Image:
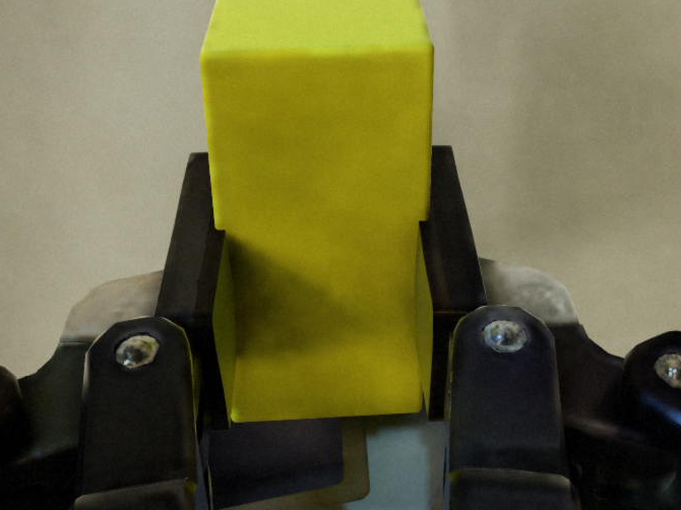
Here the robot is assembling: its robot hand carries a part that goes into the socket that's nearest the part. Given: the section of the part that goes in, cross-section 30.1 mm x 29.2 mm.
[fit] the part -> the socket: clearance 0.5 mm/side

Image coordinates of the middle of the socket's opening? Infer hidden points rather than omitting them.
(248, 431)
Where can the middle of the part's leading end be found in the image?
(326, 357)
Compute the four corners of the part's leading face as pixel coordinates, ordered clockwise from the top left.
(241, 308), (406, 300), (426, 414), (231, 425)
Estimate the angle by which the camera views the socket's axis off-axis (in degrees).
50
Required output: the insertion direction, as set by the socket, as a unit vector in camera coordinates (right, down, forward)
[0.20, 0.89, 0.41]
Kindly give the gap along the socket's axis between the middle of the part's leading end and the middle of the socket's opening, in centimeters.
0.6
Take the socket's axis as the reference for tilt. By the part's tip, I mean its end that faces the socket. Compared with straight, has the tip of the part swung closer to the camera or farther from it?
farther
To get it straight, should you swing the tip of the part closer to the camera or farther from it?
closer
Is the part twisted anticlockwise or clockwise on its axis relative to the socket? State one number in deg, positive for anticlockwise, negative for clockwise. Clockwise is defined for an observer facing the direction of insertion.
-1
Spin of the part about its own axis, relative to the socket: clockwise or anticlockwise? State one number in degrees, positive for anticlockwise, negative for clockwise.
-1
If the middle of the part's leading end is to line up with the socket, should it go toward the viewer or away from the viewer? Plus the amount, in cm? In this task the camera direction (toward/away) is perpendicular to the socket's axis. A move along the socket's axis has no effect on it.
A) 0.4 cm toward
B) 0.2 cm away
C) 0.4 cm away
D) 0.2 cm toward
A
